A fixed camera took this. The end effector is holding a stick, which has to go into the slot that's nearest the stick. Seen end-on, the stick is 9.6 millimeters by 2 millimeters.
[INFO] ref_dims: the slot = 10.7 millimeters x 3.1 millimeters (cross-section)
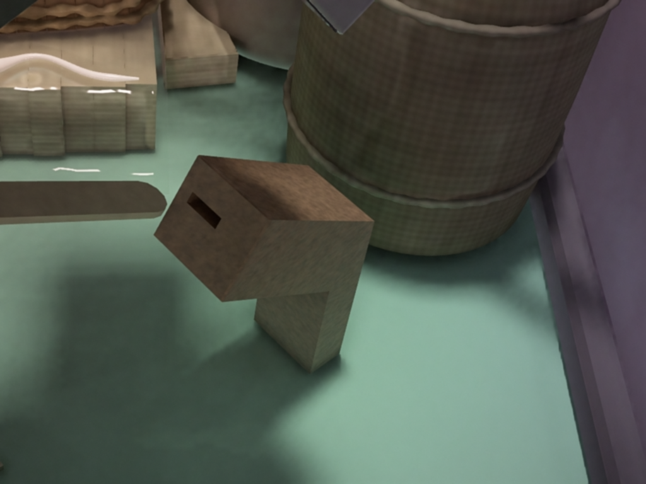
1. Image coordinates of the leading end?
(162, 199)
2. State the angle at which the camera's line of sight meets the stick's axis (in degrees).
49.4
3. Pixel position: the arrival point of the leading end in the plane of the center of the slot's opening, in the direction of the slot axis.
(201, 200)
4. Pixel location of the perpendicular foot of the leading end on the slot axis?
(164, 209)
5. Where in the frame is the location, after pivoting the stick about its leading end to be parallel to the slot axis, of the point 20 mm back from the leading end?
(97, 196)
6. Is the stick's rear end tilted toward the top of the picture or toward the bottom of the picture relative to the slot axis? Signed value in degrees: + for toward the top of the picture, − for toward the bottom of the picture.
-2.5
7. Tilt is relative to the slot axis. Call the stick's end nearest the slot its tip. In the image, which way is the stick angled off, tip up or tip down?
Tip up
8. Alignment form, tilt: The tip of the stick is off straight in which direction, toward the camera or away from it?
The tip is off straight by 7.9° toward the camera.
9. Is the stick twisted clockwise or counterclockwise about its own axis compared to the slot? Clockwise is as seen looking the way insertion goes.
Clockwise
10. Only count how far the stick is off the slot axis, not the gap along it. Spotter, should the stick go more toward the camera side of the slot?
Yes
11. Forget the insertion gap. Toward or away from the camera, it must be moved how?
Toward the camera
